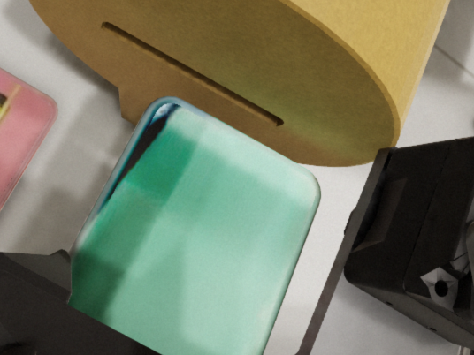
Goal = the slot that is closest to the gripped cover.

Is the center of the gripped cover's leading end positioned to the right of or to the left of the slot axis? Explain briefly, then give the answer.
Leading end at [243, 134], slot at [193, 75]
Gap along the axis ≈ 10.1 mm
Pushed straight in, it lands at [253, 113]
Its miss has a component of 70.2 px to the right
Scale that way ≈ 2.48 px/mm
Offset = 70.2 / 2.48 = 28.3 mm
Answer: right
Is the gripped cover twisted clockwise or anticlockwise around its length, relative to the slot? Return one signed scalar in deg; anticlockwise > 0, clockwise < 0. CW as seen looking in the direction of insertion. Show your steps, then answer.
Across its leading end, its midline runs from [170, 93] to [314, 174]
Matched to the slot, that would run from [170, 93] to [313, 174]
So it's rolled about 1° anticlockwise
Answer: 1
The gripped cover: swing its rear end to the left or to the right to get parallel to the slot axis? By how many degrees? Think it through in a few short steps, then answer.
Leading end at [243, 134]
50 mm back along its center line: [191, 248]
If it were straight, that would be at [190, 248]
The difference has a component of 0.6 px to the right
At about 2.68 px/mm, that's 0.6 / 2.68 = 0.2 mm
Its rear end leans asin(0.2 / 50) = 0° that way
Answer: 0°
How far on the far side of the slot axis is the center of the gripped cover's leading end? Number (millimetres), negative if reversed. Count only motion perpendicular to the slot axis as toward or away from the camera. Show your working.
Leading end at [243, 134], slot at [193, 75]
Gap along the axis ≈ 10.1 mm
Pushed straight in, it lands at [253, 113]
Its miss has a component of 8.8 px further from the camera
Scale that way ≈ 0.85 px/mm
Offset = 8.8 / 0.85 = 10.4 mm
Answer: 10.4
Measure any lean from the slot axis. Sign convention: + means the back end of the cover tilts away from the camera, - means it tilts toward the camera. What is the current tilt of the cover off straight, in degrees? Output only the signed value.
-4
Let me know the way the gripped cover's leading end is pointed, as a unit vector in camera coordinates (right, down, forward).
[0.44, -0.84, 0.33]
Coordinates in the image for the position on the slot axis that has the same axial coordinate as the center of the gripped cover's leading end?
[182, 96]
